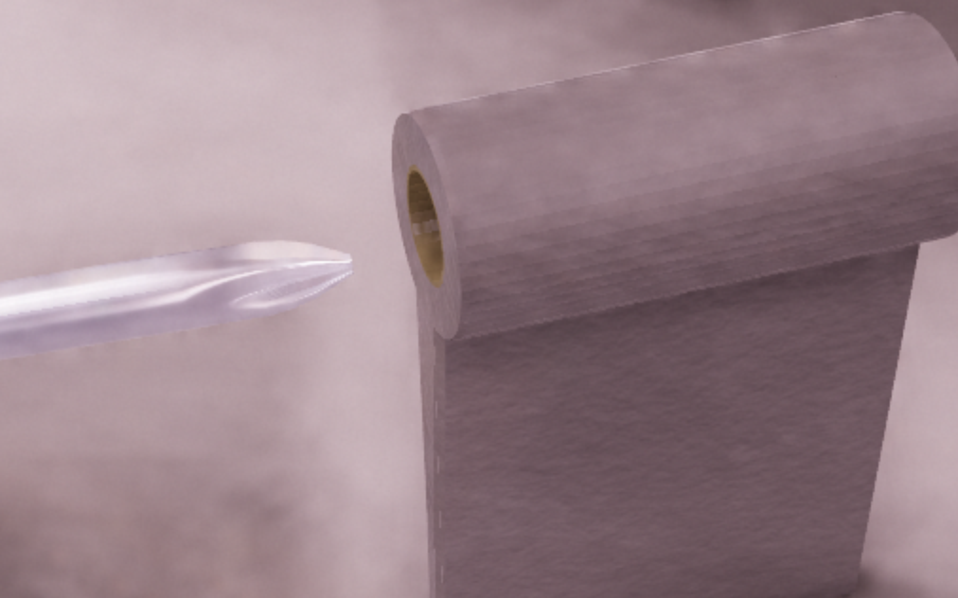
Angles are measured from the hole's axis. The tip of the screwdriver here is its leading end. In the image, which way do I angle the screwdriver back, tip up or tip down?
Tip up
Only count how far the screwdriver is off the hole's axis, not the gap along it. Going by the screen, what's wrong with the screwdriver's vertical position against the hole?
It's low
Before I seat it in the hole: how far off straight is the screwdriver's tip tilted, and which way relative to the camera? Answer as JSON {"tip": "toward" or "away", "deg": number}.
{"tip": "toward", "deg": 13}
